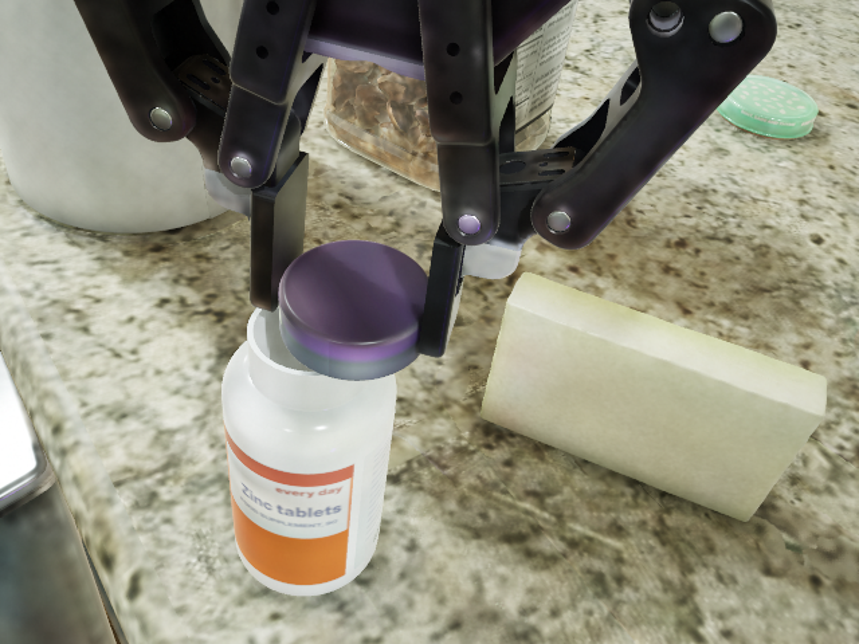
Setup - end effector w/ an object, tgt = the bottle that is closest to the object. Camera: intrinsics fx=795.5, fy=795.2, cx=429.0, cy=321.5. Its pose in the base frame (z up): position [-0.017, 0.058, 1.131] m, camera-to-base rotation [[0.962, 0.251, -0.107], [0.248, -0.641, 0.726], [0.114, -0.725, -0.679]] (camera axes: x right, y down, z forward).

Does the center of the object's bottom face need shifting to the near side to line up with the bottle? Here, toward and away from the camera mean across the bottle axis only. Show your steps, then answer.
Leading end at [355, 324], bottle at [311, 329]
Gap along the axis ≈ 4.7 mm
Pushed straight on, it lands at [354, 337]
Its miss has a component of 6.1 px to the near side
Scale that way ≈ 2.59 px/mm
Offset = 6.1 / 2.59 = 2.4 mm
Answer: no
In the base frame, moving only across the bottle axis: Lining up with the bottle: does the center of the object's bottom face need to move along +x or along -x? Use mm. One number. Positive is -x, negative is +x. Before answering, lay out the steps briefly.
Move right ≈ -11.6 mm, along [0.95, 0.31, 0.00]
Move to the far side ≈ 2.4 mm, along [-0.31, 0.95, 0.00]
x: -11.6 × 0.95 + 2.4 × -0.31 = -11.8 mm
Answer: +11.8
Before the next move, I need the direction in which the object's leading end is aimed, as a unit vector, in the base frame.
[0.00, 0.05, -1.00]
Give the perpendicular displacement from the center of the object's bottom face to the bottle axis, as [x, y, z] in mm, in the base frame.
[-11.7, -1.3, 0.0]
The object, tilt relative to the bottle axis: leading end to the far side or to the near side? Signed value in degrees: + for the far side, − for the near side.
+3
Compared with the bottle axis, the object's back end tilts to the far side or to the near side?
near side
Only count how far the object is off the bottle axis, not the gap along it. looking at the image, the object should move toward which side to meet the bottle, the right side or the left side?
the left side
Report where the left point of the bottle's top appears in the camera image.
[246, 326]
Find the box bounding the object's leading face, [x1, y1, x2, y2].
[280, 274, 429, 381]
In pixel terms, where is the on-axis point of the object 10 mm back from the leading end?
[356, 297]
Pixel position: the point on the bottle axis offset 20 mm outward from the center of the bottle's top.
[312, 272]
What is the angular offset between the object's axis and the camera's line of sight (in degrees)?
44
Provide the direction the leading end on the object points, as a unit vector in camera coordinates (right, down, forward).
[-0.10, 0.69, 0.71]
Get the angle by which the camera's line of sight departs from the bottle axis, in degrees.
46
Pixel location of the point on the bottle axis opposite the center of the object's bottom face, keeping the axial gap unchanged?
[311, 316]
